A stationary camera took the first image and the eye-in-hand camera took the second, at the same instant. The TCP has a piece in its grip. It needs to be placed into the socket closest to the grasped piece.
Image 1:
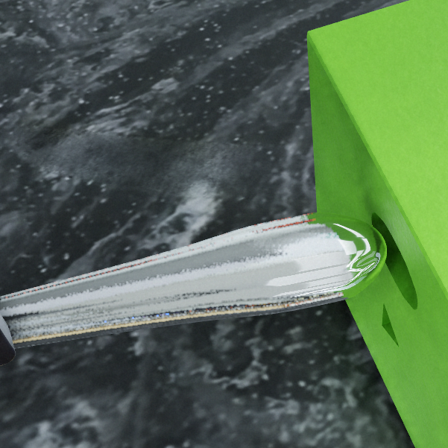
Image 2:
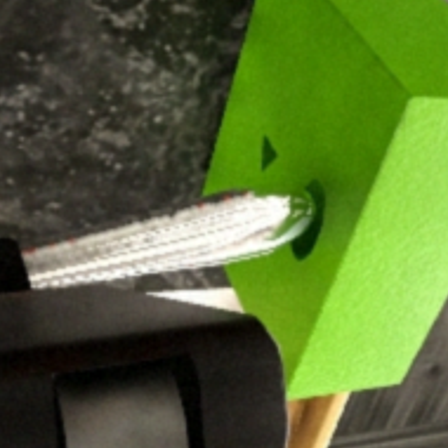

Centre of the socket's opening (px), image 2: x=307, y=221
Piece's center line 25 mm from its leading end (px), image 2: x=228, y=225
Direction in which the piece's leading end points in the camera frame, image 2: [0.81, -0.13, 0.57]
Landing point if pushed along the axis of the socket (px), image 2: x=313, y=210
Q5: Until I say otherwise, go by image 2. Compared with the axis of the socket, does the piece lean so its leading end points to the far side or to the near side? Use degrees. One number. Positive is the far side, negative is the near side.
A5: 8.4
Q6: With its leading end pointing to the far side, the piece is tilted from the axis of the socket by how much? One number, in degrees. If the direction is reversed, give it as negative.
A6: 8.4
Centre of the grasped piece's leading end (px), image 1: x=384, y=243
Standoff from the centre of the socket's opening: 1 mm
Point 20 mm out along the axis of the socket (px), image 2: x=236, y=224
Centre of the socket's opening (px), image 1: x=393, y=260
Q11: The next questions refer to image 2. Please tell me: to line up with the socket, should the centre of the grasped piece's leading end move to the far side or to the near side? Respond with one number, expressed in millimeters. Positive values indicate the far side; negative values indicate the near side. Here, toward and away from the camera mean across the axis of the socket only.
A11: 3
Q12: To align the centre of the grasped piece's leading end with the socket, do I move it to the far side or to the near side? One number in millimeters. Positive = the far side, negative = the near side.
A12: 3
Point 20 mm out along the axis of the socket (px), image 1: x=307, y=291
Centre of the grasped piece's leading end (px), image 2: x=311, y=210
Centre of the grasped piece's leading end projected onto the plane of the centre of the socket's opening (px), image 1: x=386, y=242
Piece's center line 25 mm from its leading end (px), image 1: x=275, y=268
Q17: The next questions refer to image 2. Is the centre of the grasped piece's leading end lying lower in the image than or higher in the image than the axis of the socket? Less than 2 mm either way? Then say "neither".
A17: Higher
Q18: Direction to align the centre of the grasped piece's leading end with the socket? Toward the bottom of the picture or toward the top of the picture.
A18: Down
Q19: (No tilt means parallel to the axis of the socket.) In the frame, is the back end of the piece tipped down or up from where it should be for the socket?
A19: down
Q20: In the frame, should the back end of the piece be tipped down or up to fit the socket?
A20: up
